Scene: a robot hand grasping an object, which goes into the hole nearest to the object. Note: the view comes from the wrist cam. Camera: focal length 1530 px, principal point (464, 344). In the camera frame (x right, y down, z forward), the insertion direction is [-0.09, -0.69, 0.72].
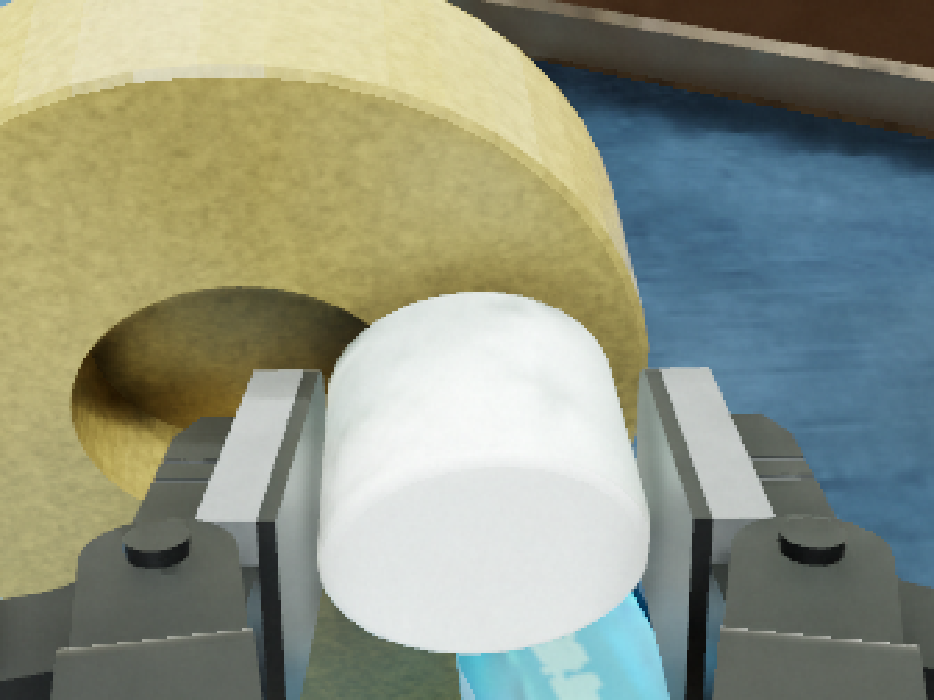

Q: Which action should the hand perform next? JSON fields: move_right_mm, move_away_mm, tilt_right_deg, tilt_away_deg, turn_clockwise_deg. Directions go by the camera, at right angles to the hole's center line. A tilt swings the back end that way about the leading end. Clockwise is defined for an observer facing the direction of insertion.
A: {"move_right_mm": -24.9, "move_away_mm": 5.2, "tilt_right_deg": 1, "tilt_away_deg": -2, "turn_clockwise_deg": 0}

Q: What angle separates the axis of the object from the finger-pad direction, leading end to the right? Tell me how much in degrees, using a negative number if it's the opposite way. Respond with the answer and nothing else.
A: -4

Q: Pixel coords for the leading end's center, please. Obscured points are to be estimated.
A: (469, 390)

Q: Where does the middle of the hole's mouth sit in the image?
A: (245, 414)

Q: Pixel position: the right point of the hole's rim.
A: (415, 405)

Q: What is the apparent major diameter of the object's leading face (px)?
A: 283 px

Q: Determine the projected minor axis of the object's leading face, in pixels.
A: 191 px

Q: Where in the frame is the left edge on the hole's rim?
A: (72, 423)

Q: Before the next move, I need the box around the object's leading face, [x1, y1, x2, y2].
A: [327, 288, 610, 479]

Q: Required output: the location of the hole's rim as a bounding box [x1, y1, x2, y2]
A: [71, 286, 414, 524]

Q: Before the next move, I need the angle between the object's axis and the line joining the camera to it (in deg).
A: 48°

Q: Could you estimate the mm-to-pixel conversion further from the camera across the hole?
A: 6.2

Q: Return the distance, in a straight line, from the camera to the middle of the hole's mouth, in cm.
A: 17.4 cm

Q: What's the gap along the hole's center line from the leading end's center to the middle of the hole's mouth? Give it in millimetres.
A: 3 mm

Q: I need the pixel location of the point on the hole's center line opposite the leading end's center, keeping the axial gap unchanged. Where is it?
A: (245, 435)

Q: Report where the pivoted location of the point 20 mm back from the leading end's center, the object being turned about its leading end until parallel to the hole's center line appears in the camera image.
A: (486, 532)

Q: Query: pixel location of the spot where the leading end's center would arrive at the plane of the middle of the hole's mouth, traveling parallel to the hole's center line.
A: (466, 370)
